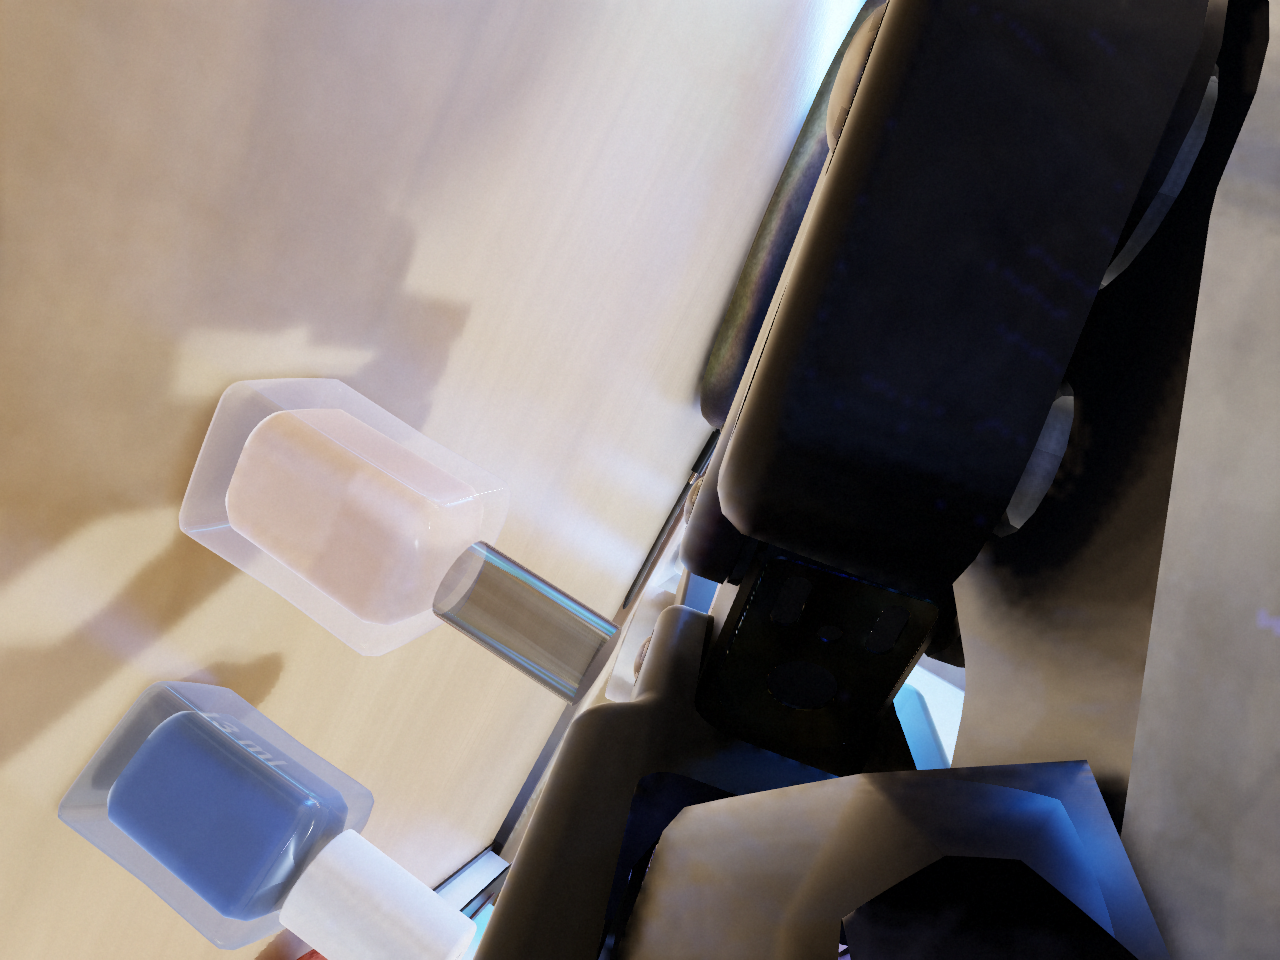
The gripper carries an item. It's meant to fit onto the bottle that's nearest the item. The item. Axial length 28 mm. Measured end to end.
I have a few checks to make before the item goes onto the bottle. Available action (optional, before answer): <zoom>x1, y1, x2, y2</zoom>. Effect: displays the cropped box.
<zoom>450, 520, 740, 810</zoom>
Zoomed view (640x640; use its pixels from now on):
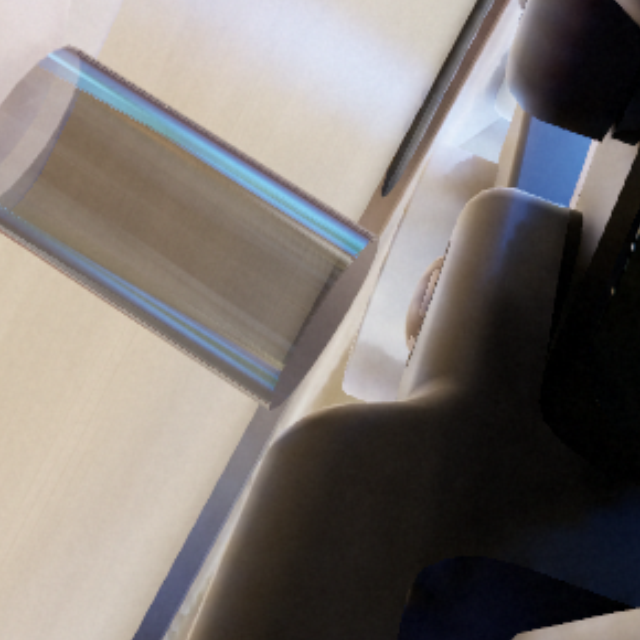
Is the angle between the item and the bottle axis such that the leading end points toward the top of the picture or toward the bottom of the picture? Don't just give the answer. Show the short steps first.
Leading end at [392, 264]
10 mm back along its center line: [536, 323]
If it were straight, that would be at [524, 348]
The difference has a component of 28.0 px toward the top of the picture
At about 15.84 px/mm, that's 28.0 / 15.84 = 1.8 mm
Its rear end leans asin(1.8 / 10) = 10° that way, so its leading end points toward the bottom of the picture
Answer: down
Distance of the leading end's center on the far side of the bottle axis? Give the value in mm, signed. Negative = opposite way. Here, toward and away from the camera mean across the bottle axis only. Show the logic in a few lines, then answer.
Leading end at [392, 264], bottle at [326, 323]
Gap along the axis ≈ 2.0 mm
Pushed straight on, it lands at [366, 248]
Its miss has a component of 5.8 px to the near side
Scale that way ≈ 2.07 px/mm
Offset = 5.8 / 2.07 = 2.8 mm
Answer: -2.8
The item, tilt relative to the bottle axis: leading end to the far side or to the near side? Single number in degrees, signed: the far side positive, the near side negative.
-2
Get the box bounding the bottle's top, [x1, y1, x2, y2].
[270, 237, 380, 410]
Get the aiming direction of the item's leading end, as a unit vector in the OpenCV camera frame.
[-0.93, -0.35, 0.13]
